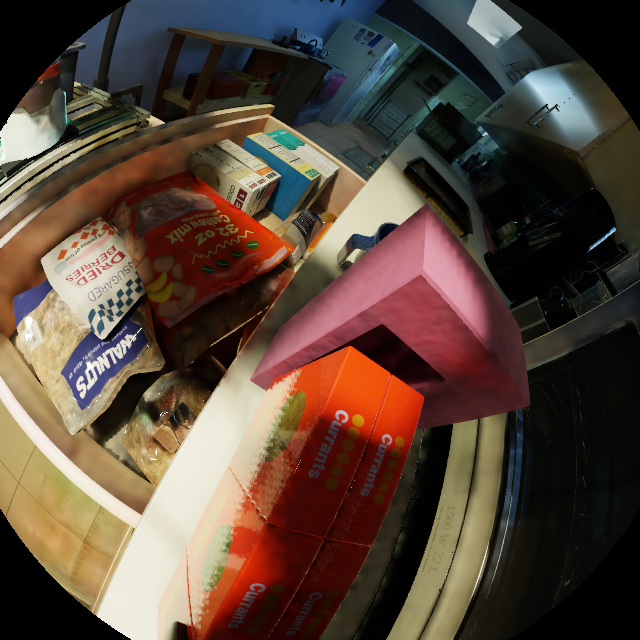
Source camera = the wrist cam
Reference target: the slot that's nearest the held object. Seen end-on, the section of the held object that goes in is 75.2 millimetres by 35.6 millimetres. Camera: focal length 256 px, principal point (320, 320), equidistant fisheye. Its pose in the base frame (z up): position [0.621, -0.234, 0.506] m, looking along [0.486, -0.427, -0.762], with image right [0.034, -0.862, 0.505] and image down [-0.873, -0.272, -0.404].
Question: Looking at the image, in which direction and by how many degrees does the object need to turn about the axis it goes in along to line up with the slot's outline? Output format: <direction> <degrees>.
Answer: clockwise 3
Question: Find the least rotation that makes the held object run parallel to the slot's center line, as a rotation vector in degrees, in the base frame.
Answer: [2, 6, -1]
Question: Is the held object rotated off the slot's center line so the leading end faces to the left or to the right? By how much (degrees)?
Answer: 2 degrees right
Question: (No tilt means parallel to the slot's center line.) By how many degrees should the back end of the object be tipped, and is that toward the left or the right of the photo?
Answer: 2°, toward the right.
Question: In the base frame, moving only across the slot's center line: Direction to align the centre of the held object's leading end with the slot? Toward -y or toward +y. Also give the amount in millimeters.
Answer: 4.2 mm -y
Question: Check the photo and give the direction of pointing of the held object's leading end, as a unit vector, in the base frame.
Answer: [0.93, -0.35, 0.12]
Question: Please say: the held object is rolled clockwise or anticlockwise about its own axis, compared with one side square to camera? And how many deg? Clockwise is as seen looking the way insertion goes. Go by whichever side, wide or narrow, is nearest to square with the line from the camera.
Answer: 25 degrees clockwise
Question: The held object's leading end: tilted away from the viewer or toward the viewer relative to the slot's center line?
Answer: Toward
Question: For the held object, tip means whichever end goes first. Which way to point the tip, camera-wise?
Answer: Away from the camera.
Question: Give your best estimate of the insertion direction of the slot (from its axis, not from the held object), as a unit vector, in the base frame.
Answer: [0.93, -0.37, 0.00]
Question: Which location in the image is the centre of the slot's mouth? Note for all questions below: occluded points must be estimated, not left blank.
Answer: (349, 379)
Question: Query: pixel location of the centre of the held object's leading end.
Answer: (333, 386)
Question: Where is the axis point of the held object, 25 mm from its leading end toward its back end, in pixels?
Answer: (310, 438)
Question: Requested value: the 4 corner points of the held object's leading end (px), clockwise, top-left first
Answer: (274, 377), (350, 343), (426, 396), (325, 407)
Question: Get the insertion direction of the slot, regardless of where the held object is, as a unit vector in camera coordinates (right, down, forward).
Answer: [0.35, -0.71, 0.61]
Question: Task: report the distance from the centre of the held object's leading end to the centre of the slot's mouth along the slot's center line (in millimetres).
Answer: 5.2
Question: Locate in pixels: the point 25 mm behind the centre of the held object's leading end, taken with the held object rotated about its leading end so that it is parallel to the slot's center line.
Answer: (313, 438)
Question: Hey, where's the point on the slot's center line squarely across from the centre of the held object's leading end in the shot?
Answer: (346, 390)
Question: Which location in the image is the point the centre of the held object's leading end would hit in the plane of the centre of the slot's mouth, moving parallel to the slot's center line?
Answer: (337, 376)
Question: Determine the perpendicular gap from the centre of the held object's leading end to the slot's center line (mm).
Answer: 5.7
